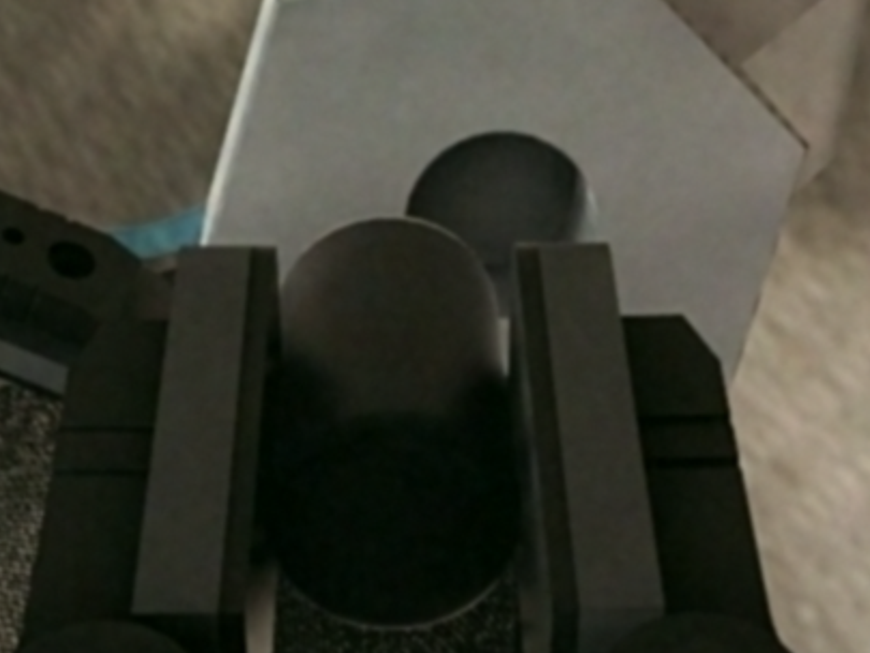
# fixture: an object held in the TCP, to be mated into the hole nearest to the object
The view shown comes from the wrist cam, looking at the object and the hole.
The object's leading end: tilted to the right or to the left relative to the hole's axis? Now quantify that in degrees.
0.5° right
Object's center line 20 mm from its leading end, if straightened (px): (394, 386)
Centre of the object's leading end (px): (386, 306)
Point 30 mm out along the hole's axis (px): (527, 319)

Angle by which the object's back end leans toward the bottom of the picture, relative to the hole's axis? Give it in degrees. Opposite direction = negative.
12.6

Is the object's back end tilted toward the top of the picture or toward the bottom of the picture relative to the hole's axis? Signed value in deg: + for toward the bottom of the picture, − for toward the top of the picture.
12.6
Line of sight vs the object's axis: 29.4°
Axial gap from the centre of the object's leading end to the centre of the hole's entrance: 35.5 mm

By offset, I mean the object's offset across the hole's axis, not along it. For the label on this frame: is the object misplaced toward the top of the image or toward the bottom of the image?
Top
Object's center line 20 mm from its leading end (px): (392, 441)
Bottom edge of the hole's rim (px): (500, 319)
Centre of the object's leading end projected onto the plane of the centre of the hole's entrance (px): (376, 196)
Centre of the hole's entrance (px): (500, 225)
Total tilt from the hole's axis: 12.6°
